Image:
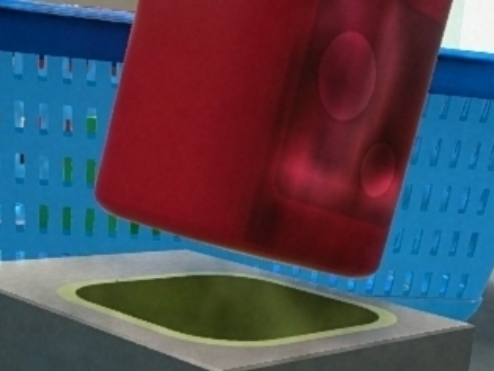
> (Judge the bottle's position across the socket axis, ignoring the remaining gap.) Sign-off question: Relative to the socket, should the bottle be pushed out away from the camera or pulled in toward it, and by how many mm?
In toward the camera, 5.0 mm

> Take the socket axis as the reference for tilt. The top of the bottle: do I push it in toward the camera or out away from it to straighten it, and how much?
In toward the camera, 7 degrees

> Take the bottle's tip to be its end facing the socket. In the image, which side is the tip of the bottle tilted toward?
Left
